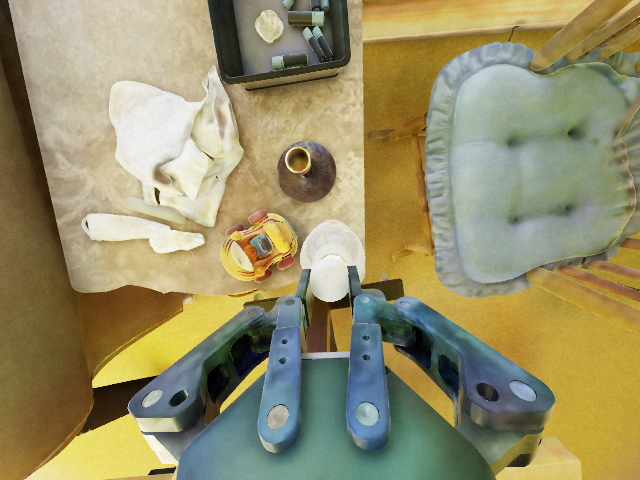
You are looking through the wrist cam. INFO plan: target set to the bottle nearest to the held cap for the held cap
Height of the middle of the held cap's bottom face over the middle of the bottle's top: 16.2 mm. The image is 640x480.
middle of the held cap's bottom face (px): (330, 277)
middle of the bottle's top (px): (332, 270)
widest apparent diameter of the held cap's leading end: 40 px
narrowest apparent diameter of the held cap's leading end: 37 px
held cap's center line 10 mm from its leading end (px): (329, 283)
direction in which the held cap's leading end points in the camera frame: [0.05, -0.23, 0.97]
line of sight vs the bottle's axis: 16°
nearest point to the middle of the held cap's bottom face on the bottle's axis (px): (332, 277)
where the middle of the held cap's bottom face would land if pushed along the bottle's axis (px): (330, 270)
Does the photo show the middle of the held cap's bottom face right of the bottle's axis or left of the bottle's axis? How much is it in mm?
left, 1.7 mm
